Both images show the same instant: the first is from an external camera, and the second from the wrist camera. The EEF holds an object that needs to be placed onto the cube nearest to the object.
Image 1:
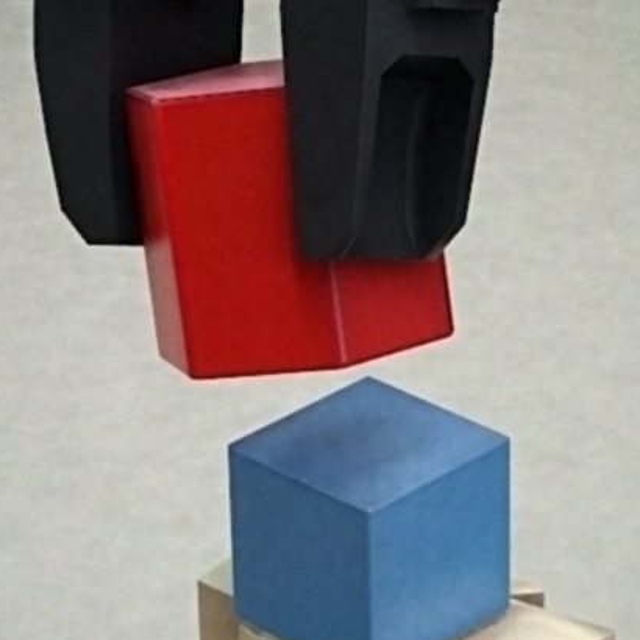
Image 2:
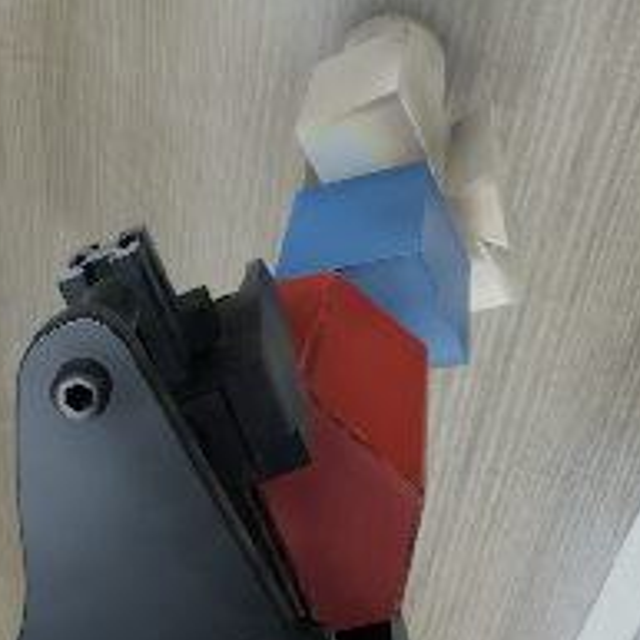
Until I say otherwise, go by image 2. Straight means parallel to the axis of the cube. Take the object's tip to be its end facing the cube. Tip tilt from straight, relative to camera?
18° away from the camera.
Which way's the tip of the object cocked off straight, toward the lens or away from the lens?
Away
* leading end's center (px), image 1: x=305, y=348
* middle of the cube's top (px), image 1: x=368, y=439
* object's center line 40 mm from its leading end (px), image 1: x=269, y=77
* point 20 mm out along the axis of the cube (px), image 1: x=366, y=319
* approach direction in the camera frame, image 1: [0.03, 0.89, 0.45]
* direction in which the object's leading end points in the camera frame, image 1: [0.13, 0.98, 0.16]
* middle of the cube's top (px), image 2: x=370, y=323
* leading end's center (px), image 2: x=311, y=378
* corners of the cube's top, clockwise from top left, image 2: x=269, y=281, x=419, y=250, x=471, y=365, x=327, y=388
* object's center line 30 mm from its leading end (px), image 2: x=285, y=480
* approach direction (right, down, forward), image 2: [0.19, -0.50, 0.84]
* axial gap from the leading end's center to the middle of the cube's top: 17 mm
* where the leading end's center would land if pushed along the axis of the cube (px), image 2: x=324, y=313
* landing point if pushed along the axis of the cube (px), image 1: x=308, y=448
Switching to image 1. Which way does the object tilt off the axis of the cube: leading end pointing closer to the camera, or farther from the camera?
closer
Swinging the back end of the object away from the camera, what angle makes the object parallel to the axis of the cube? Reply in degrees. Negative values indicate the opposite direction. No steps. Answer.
-17
